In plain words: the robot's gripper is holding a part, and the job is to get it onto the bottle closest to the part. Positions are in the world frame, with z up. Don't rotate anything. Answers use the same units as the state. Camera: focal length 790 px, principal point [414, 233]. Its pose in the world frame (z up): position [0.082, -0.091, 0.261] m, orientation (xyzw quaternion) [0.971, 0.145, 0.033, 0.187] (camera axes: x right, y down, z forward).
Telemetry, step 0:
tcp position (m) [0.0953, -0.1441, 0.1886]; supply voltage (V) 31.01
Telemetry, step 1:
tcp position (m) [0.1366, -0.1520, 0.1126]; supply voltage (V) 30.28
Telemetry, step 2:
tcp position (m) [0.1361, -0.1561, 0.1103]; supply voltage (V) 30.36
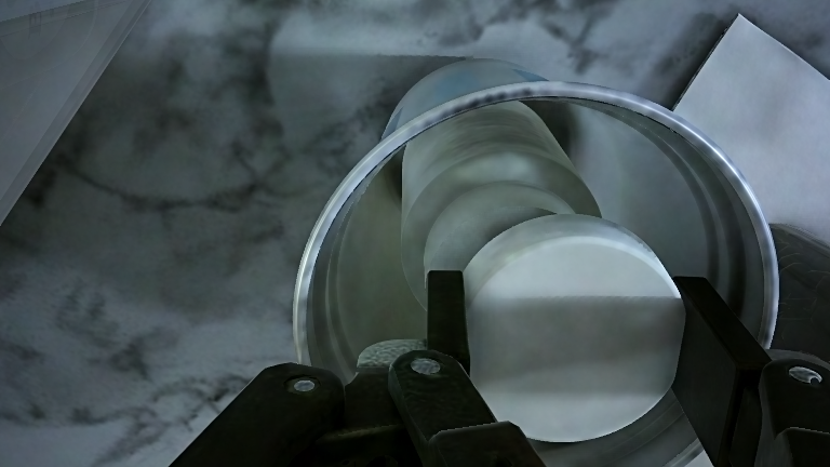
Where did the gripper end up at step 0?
[0.0953, -0.1441, 0.1886]

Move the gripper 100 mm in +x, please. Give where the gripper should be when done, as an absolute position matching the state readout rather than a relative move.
[0.2361, -0.1561, 0.1103]

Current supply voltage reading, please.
30.36 V

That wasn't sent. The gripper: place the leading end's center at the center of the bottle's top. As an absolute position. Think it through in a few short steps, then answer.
Now at [0.1361, -0.1561, 0.1103]
Move by [-0.0078, -0.0025, -0.0131]
x: 0.1361 - 0.0078 = 0.1283
y: -0.1561 - 0.0025 = -0.1586
z: 0.1103 - 0.0131 = 0.0972
So: [0.1283, -0.1586, 0.0972]
